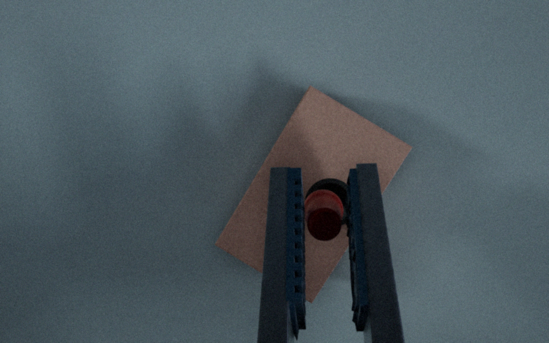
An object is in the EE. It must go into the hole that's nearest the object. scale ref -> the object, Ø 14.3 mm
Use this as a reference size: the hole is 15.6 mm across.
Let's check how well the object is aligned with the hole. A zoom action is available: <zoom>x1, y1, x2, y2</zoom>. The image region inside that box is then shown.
<zoom>270, 150, 370, 250</zoom>
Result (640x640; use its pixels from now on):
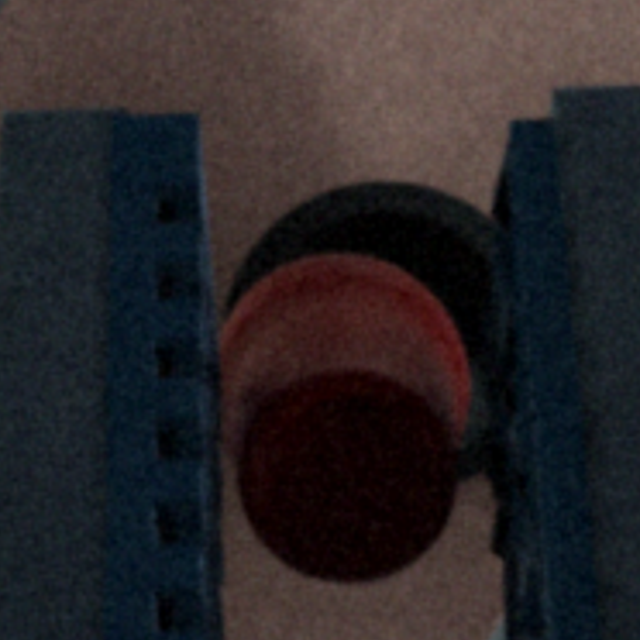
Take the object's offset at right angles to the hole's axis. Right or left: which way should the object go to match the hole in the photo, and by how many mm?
Right, 3 mm
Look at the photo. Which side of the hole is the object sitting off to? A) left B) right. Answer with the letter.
A
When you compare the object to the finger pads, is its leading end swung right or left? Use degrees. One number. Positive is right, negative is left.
0
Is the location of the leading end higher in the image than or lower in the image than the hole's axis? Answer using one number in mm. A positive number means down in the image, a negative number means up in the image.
1
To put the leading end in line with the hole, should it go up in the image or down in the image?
Up
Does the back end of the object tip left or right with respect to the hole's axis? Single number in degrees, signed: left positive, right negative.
1
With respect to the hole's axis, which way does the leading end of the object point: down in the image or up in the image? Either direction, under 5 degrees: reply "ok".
ok
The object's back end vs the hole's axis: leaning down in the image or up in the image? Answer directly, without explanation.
Up
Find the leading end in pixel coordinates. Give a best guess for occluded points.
(339, 377)
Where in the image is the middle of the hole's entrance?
(384, 342)
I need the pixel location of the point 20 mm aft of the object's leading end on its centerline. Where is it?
(343, 435)
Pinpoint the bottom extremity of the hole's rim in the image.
(383, 471)
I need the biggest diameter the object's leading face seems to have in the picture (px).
253
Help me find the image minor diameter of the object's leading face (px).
247
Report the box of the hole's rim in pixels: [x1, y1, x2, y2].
[252, 211, 518, 471]
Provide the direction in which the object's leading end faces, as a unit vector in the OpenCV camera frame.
[0.09, -0.07, 0.99]
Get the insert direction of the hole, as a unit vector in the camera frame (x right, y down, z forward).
[0.07, -0.11, 0.99]
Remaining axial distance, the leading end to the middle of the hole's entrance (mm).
Hard to tell from nearly end-on: about 2 to 21 mm. A look from the side would settle it.
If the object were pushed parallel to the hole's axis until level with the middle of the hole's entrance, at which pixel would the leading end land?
(335, 352)
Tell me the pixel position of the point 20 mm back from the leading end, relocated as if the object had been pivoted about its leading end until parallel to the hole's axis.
(351, 452)
